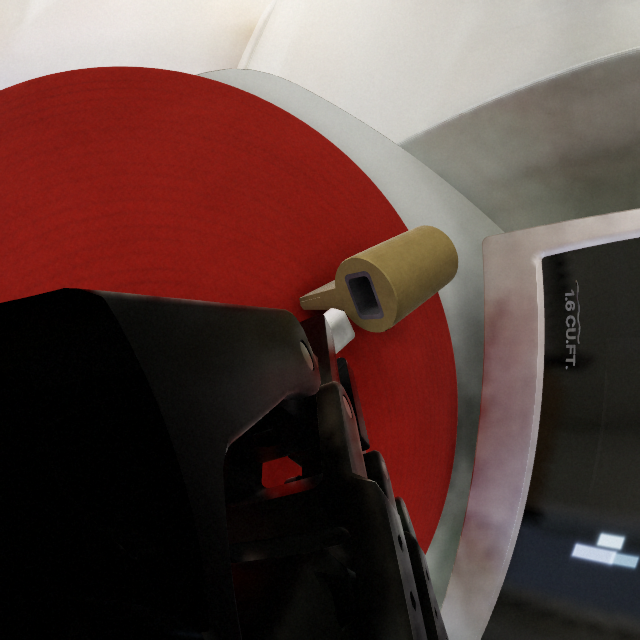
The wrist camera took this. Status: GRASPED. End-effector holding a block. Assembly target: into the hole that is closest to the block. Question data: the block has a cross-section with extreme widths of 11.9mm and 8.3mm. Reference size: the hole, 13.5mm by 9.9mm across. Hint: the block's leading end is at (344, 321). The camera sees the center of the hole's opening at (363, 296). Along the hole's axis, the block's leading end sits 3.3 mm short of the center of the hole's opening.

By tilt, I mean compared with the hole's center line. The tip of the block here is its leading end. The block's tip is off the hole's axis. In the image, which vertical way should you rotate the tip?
Down

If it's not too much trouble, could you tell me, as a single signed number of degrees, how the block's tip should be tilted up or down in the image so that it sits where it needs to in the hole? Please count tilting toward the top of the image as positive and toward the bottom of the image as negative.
-8°

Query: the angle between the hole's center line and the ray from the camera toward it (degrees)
49

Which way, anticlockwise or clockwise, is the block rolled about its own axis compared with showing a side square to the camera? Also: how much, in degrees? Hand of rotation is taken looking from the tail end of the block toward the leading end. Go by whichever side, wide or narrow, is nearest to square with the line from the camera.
34° clockwise

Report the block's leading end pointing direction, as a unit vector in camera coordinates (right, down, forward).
[0.72, -0.60, 0.36]

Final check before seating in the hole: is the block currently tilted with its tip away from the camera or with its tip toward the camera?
It is tilted with its tip 12° toward the camera.

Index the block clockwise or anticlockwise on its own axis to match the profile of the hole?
Anticlockwise

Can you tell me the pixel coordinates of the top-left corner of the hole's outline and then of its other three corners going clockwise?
(347, 279), (367, 275), (381, 314), (360, 315)

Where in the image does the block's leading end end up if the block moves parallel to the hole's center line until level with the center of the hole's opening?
(350, 317)

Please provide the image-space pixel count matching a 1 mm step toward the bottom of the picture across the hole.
3.0

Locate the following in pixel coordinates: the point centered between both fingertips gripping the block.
(307, 354)

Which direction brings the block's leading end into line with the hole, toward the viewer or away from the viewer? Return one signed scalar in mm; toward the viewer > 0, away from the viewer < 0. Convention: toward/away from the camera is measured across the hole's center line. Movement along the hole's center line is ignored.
+12.0

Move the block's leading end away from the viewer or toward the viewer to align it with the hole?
Toward

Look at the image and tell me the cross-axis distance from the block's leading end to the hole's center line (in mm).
12.6
